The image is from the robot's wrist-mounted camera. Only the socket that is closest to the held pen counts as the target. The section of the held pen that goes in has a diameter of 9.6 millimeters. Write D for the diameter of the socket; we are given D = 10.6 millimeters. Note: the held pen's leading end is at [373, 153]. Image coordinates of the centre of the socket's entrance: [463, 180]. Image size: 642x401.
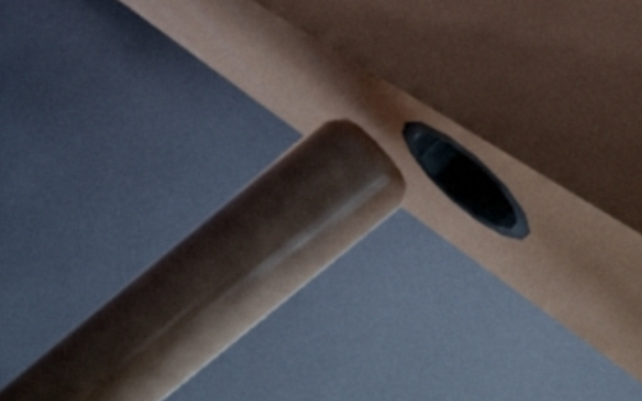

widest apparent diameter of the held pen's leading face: 115 px
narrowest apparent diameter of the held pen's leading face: 24 px
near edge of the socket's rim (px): [481, 168]
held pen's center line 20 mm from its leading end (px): [188, 304]
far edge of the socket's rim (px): [447, 191]
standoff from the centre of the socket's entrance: 3.2 mm
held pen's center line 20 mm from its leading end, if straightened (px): [196, 313]
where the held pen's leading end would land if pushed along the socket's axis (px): [402, 127]
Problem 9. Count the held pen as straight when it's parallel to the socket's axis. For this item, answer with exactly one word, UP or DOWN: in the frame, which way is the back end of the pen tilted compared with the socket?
UP
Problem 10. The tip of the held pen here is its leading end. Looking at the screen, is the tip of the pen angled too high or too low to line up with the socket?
Too low
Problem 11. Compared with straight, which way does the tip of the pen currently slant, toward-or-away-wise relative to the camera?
Toward the camera
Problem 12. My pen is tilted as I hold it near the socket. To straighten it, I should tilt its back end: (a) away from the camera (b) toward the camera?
b
